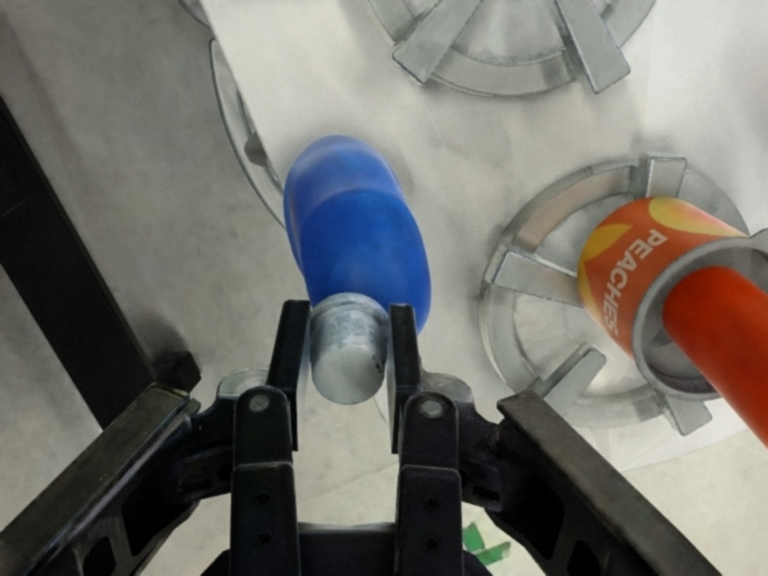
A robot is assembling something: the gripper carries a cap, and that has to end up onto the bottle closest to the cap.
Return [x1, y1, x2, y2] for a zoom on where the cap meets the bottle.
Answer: [240, 230, 440, 430]
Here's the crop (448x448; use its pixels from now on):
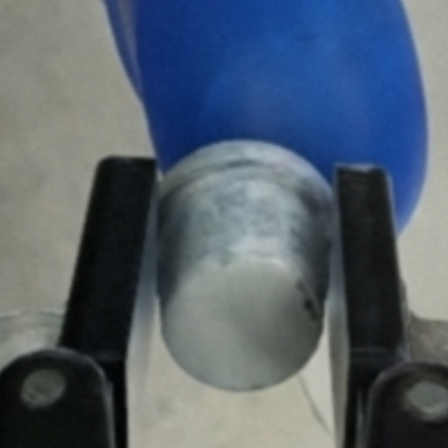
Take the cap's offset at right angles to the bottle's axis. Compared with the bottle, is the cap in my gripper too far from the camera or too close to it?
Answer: It's too far from the camera.
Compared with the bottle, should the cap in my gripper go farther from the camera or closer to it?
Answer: It should go closer to the camera.
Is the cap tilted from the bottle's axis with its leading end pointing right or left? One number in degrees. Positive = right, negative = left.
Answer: 7
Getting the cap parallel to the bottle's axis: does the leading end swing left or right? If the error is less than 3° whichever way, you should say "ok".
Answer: left
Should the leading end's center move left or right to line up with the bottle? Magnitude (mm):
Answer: right, 10 mm
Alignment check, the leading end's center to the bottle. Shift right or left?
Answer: right
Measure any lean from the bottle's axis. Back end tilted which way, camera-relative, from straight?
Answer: Away from the camera.
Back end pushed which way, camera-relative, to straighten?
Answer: Toward the camera.
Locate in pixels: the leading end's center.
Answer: (243, 226)
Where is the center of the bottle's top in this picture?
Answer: (307, 176)
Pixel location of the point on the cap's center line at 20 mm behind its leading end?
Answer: (242, 307)
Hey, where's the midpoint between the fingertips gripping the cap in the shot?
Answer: (244, 222)
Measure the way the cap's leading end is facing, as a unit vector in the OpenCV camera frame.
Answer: [-0.04, -0.42, 0.91]
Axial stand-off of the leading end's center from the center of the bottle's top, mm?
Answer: 5 mm
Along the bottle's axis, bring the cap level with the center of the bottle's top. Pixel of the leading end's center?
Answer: (239, 212)
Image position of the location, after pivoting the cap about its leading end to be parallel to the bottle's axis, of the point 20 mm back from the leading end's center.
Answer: (257, 291)
